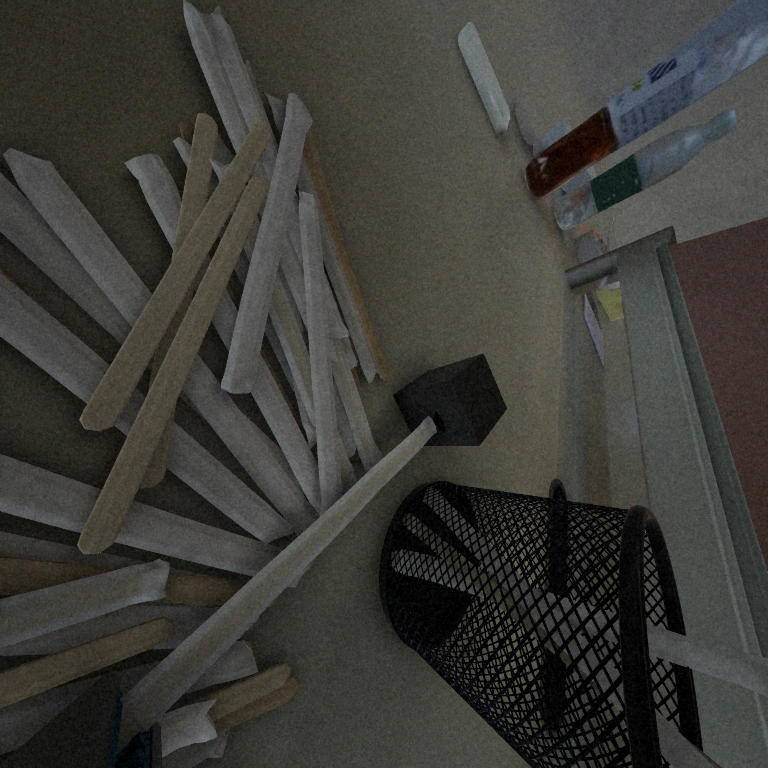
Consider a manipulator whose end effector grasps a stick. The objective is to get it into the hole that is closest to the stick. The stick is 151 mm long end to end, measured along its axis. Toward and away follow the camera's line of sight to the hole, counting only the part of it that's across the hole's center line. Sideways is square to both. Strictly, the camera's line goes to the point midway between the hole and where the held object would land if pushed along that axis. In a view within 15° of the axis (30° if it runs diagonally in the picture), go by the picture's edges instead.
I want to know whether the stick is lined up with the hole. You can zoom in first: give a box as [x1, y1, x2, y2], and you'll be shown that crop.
[380, 390, 480, 490]
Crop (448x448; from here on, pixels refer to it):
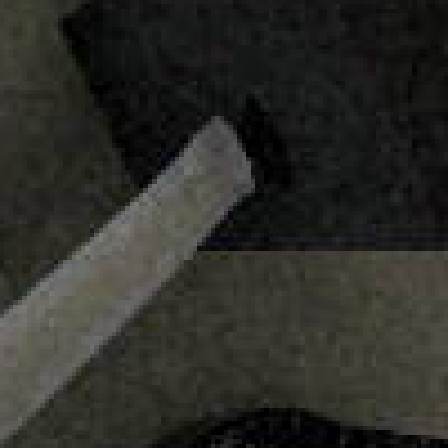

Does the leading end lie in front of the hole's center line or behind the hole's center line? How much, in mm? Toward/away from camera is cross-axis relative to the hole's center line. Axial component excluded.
3 mm behind

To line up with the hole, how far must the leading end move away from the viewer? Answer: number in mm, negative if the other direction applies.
-3

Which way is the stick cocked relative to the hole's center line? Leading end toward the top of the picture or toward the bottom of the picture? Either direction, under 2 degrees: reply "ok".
ok

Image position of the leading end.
(238, 149)

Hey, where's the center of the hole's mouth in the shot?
(267, 143)

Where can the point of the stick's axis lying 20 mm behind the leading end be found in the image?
(141, 243)

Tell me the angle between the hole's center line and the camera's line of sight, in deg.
46.4

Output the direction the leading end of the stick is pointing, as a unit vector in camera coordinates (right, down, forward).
[0.66, -0.41, 0.63]

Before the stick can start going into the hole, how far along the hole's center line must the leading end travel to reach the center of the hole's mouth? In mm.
1 mm

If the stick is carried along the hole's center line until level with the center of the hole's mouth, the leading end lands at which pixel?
(242, 145)

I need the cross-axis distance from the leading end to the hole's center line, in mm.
4
